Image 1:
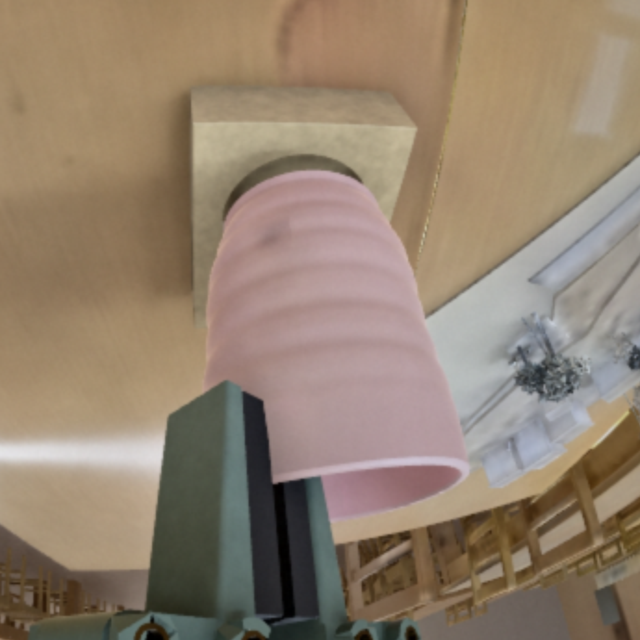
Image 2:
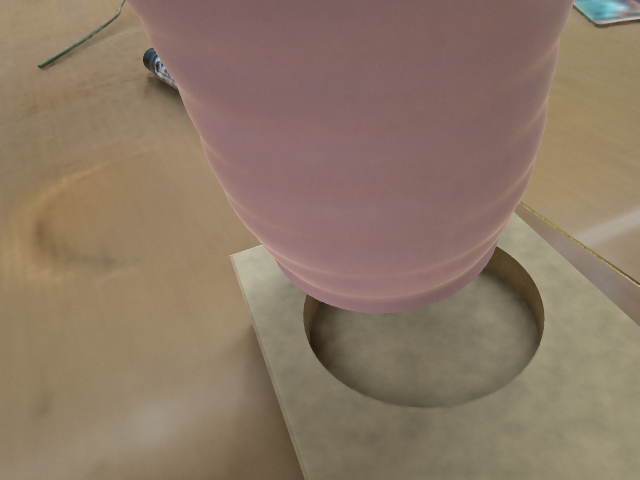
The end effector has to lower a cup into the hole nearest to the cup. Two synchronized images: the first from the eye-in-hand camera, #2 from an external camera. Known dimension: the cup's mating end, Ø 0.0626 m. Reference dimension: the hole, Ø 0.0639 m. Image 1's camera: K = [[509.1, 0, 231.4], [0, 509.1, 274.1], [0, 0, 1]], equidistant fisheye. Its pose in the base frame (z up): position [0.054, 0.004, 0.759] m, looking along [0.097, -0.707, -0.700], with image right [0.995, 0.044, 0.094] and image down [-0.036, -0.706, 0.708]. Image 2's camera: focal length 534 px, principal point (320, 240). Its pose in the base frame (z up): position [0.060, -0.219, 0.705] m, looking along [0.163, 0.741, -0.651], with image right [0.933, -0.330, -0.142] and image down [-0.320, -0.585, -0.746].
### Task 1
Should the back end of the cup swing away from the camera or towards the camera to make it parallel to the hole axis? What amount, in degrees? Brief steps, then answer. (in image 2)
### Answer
If it were straight, the cup would be seen about 50° from end-on
It's seen about 42° from end-on
Its back end leans 50 - 42 = 8° towards the camera, so its leading end points away from the camera
Answer: Away, 8 deg

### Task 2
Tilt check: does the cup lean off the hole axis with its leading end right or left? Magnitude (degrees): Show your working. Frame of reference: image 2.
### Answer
Leading end at (381, 220)
50 mm back along its center line: (369, 47)
If it were straight, that would be at (364, 32)
The difference has a component of 5.2 px right
At about 5.06 px/mm, that's 5.2 / 5.06 = 1.0 mm
Its back end leans asin(1.0 / 50) = 1° that way, so its leading end points left
Answer: Left, 1 deg

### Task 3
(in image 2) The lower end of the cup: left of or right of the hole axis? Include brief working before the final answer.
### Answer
Leading end at (381, 220), hole at (418, 302)
Gap along the axis ≈ 21.1 mm
Pushed straight in, it lands at (385, 276)
Its miss has a component of 31.0 px left
Scale that way ≈ 3.59 px/mm
Offset = 31.0 / 3.59 = 8.6 mm
Answer: Left

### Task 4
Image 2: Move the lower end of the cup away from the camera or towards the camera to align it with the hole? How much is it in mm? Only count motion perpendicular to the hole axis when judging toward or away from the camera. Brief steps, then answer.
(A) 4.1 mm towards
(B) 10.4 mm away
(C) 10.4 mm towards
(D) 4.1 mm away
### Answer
Image 2: leading end at (381, 220), hole at (418, 302)
Image 1: leading end at (302, 226), hole at (296, 218)
Let g be the gap along the axis, d the offset away from image 2's camera, and s the offset to the right in image 2
s ≈ -8.7 mm
In image 2 it looks 21.6 mm out along the axis: 0.66 g + 0.75 d + 0.03 s = 21.6
In image 1 it looks 3.6 mm out along the axis: 0.65 g - 0.55 d + 0.52 s = 3.6
Solving: g = 21.3 mm, d = 10.4 mm
Answer: C
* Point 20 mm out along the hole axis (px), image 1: (306, 249)
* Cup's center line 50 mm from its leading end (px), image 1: (322, 342)
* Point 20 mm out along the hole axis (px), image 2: (416, 249)
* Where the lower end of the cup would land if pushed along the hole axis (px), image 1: (292, 193)

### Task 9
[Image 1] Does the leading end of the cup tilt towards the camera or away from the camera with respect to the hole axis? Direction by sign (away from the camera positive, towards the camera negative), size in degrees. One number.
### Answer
-7

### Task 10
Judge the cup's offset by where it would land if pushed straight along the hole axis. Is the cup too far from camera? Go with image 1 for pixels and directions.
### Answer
No

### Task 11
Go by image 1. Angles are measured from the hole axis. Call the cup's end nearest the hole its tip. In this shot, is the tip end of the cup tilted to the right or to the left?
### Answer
It's tilted to the right.

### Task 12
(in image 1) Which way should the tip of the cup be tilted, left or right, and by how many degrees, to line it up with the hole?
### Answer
Left, 5 degrees
